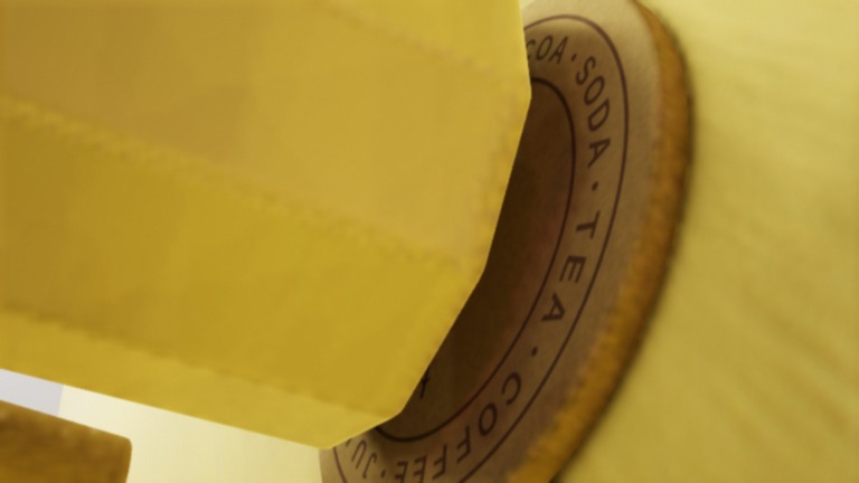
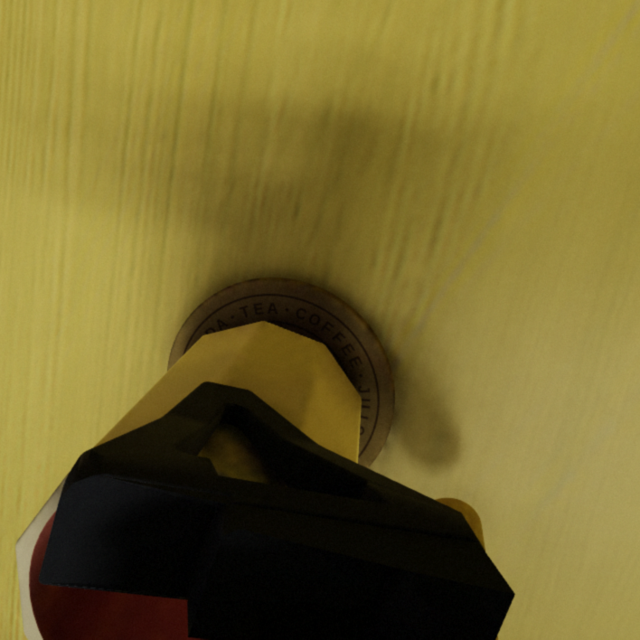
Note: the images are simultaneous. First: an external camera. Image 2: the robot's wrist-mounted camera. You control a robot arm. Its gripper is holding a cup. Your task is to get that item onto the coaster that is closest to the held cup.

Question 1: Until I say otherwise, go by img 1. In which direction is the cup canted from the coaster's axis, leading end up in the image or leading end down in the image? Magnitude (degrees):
Up, 4°
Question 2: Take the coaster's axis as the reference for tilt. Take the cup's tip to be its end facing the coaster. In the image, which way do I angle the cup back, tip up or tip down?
Tip down
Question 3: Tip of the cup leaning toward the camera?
Yes
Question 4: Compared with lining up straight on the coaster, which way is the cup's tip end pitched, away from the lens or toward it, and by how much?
Toward the lens, 2°
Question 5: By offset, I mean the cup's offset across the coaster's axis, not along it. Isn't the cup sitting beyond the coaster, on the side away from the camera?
Yes
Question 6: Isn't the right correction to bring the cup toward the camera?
Yes
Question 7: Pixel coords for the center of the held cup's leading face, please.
[405, 210]
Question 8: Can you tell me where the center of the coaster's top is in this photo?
[454, 254]
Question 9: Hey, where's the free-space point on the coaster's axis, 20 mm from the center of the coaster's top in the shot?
[346, 207]
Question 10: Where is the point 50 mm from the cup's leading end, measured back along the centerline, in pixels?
[104, 99]
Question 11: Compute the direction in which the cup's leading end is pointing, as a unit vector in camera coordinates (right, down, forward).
[0.88, 0.32, 0.35]
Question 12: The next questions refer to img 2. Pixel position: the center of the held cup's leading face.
[263, 415]
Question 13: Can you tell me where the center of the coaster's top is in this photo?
[275, 394]
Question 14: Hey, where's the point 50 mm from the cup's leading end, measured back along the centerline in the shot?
[231, 486]
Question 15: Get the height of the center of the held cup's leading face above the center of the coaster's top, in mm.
8.7 mm
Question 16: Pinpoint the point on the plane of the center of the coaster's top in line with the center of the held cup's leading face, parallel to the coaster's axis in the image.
[268, 407]
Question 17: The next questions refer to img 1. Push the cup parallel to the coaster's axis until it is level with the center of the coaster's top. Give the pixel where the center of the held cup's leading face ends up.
[449, 230]
